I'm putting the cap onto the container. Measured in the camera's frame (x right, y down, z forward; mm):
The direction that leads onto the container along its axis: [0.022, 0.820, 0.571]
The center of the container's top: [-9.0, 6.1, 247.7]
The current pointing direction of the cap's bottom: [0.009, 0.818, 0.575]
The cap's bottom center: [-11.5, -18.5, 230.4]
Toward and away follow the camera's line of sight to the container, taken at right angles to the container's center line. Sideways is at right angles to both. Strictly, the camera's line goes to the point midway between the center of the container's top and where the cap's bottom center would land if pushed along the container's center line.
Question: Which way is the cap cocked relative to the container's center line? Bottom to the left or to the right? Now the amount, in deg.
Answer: left, 1 degree
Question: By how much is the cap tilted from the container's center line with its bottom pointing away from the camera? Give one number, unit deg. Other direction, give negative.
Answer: 0
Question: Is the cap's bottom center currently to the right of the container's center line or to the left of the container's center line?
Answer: left
